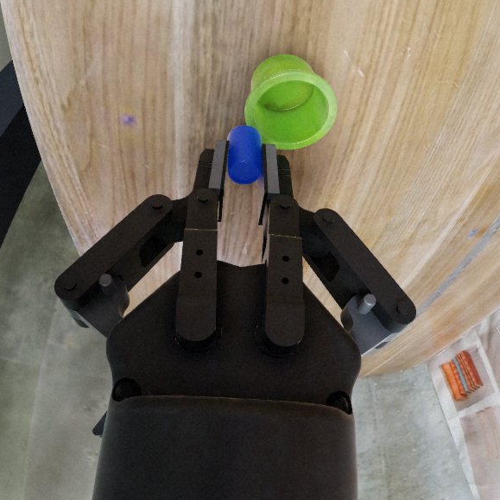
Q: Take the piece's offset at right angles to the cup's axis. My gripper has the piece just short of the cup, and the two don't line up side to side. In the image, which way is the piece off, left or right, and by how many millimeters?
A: Left, 28.0 mm
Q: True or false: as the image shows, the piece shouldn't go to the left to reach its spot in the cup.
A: True
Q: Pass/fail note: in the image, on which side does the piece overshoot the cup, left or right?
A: Left
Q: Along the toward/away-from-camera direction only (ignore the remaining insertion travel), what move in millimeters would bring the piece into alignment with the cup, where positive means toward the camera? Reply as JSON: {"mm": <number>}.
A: {"mm": 6.1}
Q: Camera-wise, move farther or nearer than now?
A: Nearer
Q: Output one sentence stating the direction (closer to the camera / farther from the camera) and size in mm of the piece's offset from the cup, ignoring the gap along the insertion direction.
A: The piece is 6.1 mm farther from the camera.
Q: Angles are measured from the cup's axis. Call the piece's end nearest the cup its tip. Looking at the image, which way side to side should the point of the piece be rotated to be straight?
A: Left
